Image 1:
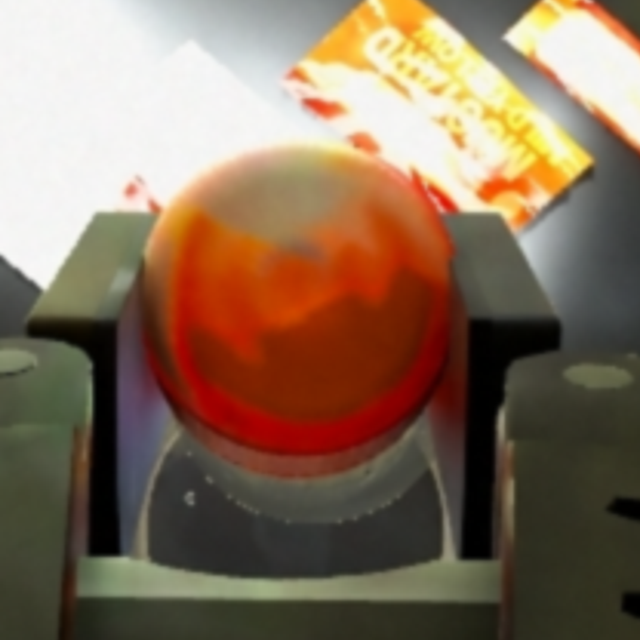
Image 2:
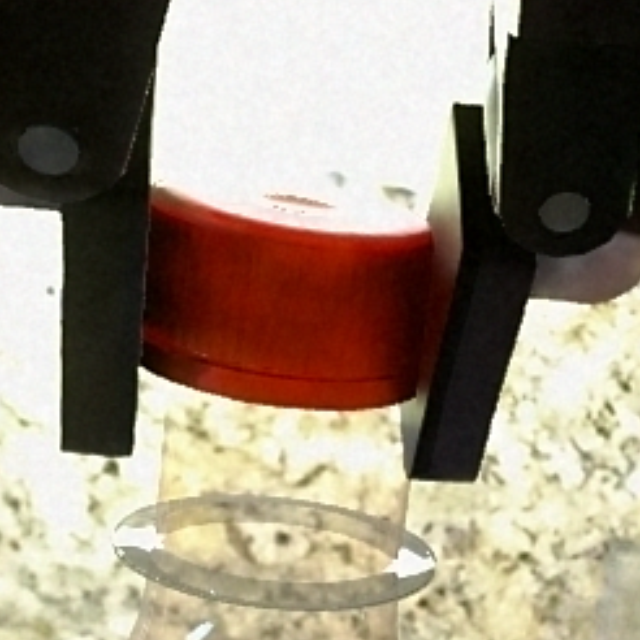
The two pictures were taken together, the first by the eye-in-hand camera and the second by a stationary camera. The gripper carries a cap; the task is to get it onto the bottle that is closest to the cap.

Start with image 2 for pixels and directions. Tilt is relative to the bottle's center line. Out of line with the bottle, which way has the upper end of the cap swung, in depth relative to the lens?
Toward the lens
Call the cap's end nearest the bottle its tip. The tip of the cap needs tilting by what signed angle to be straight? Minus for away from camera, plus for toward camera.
+3.0°
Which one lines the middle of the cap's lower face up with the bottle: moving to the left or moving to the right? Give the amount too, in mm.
2.0 mm right
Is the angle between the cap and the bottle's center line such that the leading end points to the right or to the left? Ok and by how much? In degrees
0.5° left
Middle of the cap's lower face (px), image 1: [297, 325]
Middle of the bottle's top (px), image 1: [313, 369]
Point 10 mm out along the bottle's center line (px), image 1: [315, 348]
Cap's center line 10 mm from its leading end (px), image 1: [299, 303]
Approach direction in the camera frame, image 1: [-0.02, 0.41, 0.91]
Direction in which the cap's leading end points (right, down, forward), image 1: [-0.02, 0.36, 0.93]
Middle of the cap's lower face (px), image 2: [279, 363]
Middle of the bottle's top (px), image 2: [280, 540]
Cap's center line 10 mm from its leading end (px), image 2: [290, 271]
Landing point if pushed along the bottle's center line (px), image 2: [261, 538]
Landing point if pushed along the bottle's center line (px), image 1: [296, 367]
